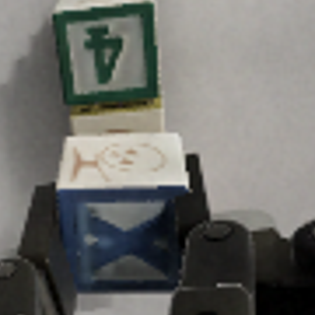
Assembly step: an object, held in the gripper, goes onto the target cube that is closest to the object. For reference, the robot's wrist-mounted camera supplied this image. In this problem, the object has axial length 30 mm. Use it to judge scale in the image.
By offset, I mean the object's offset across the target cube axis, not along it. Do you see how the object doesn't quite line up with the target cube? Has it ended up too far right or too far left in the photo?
It's ended up too far right.

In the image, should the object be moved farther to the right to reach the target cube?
No

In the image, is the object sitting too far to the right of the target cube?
Yes

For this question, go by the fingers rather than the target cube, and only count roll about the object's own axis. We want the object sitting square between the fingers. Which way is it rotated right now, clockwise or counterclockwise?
Right now it's rotated clockwise, by 11.3°.

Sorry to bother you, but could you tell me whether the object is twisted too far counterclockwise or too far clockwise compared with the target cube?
Clockwise

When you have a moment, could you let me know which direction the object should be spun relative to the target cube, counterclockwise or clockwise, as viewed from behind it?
Counterclockwise
